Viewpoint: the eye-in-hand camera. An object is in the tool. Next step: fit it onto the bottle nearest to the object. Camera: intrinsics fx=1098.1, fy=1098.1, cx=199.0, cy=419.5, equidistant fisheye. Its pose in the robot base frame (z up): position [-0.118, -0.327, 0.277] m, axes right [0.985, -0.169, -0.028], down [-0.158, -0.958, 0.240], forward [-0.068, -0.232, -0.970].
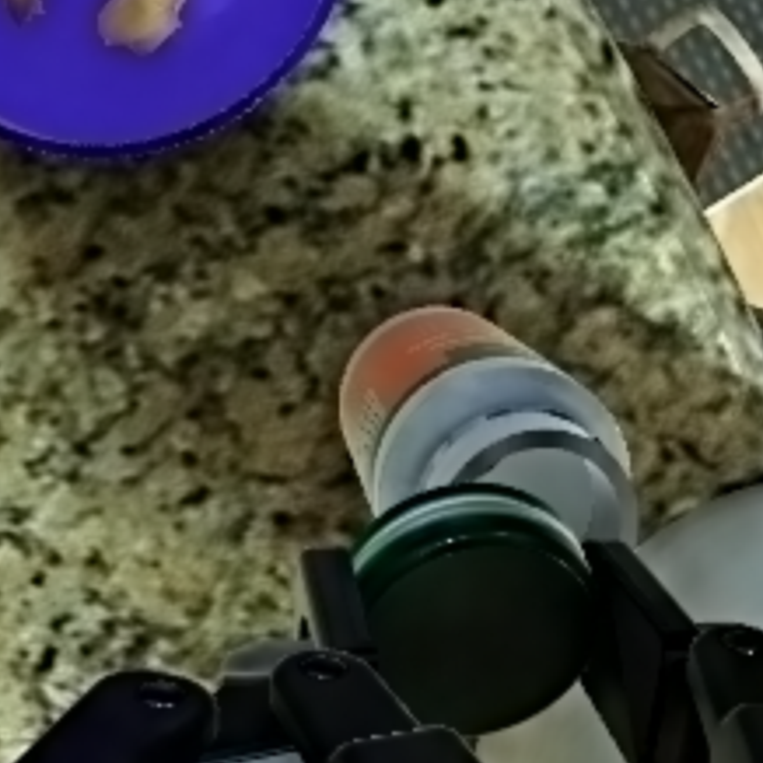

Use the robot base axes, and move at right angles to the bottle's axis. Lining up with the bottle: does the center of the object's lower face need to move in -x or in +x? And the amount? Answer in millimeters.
+x, 17.5 mm
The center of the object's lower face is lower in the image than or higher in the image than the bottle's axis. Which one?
lower
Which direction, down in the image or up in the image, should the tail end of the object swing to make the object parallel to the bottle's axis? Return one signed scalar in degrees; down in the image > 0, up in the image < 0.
-14
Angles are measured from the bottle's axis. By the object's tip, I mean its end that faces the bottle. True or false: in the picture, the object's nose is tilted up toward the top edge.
True
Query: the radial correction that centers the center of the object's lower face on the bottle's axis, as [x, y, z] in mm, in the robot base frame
[17.5, -0.3, 0.0]
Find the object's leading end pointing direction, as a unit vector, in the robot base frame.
[0.04, 0.23, -0.97]
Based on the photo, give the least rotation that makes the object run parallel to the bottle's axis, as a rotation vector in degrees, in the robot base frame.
[-13, 2, 0]
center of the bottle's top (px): (537, 534)
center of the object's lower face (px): (459, 589)
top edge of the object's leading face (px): (475, 480)
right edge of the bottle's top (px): (638, 532)
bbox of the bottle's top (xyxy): [431, 429, 639, 632]
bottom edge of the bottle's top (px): (527, 634)
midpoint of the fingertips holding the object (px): (458, 597)
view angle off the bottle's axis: 25°
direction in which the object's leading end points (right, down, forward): [0.02, -0.46, 0.89]
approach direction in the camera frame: [0.03, -0.24, 0.97]
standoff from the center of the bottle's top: 17.6 mm
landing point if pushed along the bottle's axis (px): (439, 550)
